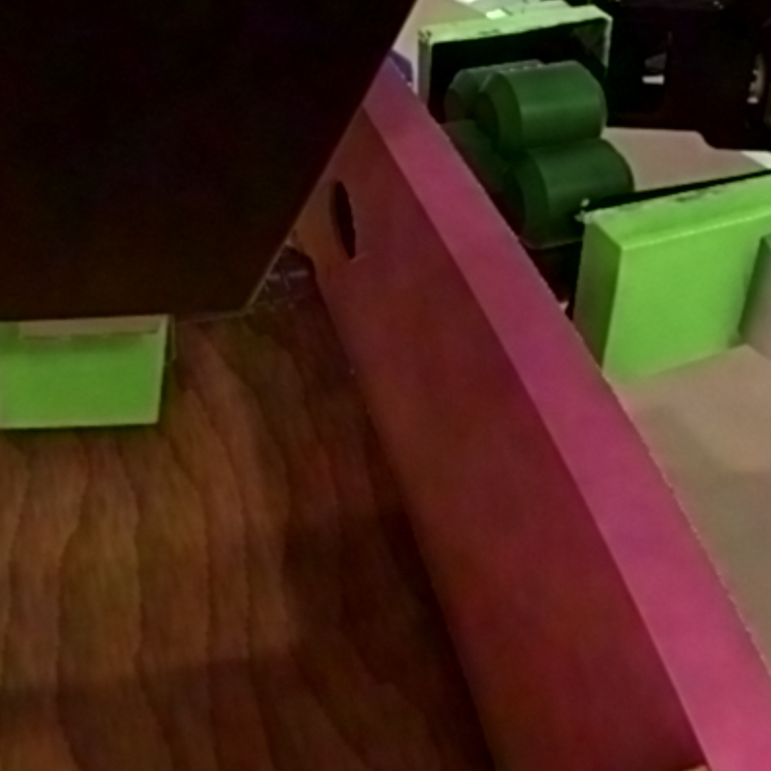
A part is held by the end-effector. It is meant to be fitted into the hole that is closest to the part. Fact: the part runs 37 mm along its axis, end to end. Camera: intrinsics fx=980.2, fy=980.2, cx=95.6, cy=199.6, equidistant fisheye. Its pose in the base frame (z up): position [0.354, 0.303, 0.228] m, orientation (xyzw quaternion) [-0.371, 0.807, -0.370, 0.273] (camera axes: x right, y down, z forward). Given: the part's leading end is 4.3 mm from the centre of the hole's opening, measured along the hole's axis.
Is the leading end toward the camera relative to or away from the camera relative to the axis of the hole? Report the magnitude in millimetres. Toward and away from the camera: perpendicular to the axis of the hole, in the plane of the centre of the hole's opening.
away, 7.0 mm
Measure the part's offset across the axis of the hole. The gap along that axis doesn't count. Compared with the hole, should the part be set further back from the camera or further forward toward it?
Further forward
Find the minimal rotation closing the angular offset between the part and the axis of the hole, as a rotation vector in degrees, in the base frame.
[-3, 2, -1]
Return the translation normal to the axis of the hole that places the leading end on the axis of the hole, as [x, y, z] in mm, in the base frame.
[-0.9, 0.1, 9.9]
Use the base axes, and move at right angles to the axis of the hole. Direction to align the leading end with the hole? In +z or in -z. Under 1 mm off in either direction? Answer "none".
+z
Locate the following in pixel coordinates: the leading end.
(312, 272)
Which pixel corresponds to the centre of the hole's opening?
(341, 220)
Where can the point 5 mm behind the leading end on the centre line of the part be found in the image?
(280, 277)
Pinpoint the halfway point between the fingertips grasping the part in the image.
(66, 347)
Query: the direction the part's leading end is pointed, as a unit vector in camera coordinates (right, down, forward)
[0.99, -0.12, 0.05]
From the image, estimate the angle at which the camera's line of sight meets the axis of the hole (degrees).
76°
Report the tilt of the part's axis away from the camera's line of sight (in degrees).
75°
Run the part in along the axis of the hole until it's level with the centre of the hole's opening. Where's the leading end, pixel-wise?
(338, 268)
